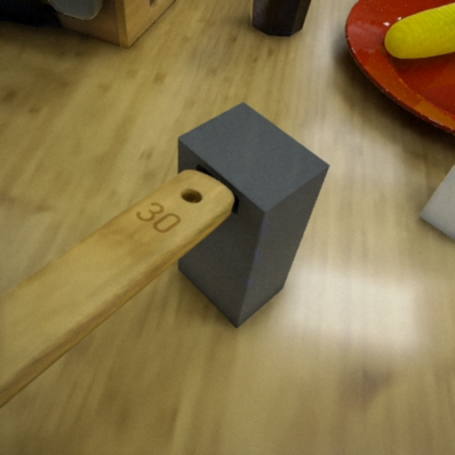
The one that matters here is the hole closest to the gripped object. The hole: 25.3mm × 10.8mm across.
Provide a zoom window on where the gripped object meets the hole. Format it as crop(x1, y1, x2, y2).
crop(10, 120, 250, 360)
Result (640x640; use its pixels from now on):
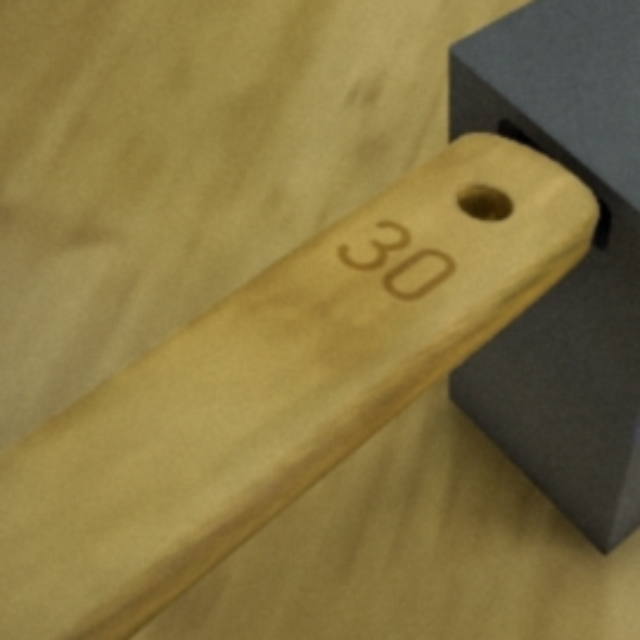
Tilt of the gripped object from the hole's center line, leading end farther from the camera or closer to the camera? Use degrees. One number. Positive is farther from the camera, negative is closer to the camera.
17
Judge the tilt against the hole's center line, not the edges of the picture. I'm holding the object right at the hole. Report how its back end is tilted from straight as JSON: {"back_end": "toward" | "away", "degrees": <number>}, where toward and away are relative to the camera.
{"back_end": "toward", "degrees": 17}
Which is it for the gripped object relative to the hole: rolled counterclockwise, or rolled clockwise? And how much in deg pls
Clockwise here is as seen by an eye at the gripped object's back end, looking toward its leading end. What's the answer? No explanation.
0°
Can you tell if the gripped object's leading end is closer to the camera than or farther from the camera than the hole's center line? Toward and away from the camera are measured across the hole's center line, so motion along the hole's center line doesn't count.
Closer
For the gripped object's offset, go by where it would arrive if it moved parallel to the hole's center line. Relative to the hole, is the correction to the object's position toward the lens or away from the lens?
Away from the lens
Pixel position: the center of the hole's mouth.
x=552, y=183
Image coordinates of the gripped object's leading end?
x=546, y=177
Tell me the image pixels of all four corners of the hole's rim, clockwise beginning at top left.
x=498, y=111, x=613, y=210, x=605, y=256, x=496, y=159
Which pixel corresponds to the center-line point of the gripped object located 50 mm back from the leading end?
x=318, y=355
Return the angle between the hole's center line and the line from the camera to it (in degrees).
61°
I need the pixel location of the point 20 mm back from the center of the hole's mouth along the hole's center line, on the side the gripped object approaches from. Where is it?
x=450, y=249
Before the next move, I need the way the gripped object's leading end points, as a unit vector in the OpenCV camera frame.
[0.53, -0.49, 0.70]
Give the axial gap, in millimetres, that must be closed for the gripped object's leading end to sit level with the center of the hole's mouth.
2.3 mm
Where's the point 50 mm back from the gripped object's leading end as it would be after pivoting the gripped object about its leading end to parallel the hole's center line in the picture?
x=262, y=359
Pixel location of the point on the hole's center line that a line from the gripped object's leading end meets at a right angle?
x=541, y=190
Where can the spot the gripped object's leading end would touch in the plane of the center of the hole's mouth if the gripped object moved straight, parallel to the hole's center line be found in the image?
x=558, y=170
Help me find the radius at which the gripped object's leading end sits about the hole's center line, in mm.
3.9 mm
